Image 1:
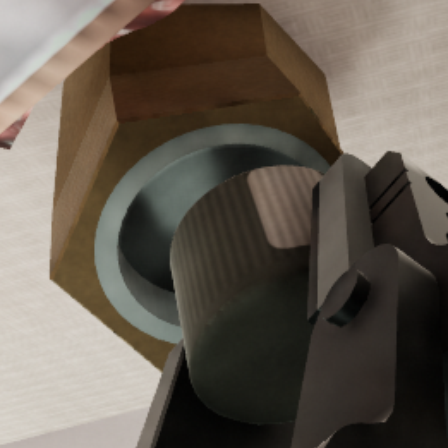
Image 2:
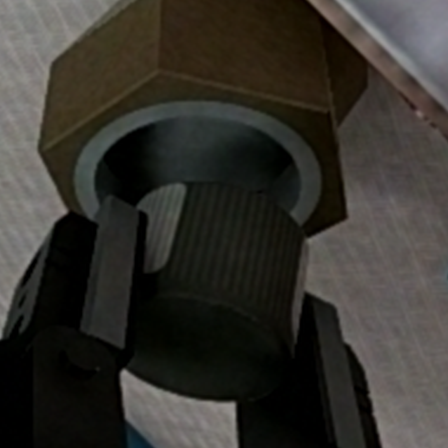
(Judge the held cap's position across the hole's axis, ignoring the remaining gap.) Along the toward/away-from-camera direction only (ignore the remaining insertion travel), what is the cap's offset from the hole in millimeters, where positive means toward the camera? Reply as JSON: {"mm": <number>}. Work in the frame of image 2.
{"mm": -4.4}

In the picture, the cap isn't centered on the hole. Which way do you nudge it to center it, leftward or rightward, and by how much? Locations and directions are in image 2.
Leftward, 3.8 mm

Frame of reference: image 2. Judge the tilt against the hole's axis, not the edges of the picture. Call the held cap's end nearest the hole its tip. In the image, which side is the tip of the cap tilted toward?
Right

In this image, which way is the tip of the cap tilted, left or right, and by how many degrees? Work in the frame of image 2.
Right, 11 degrees
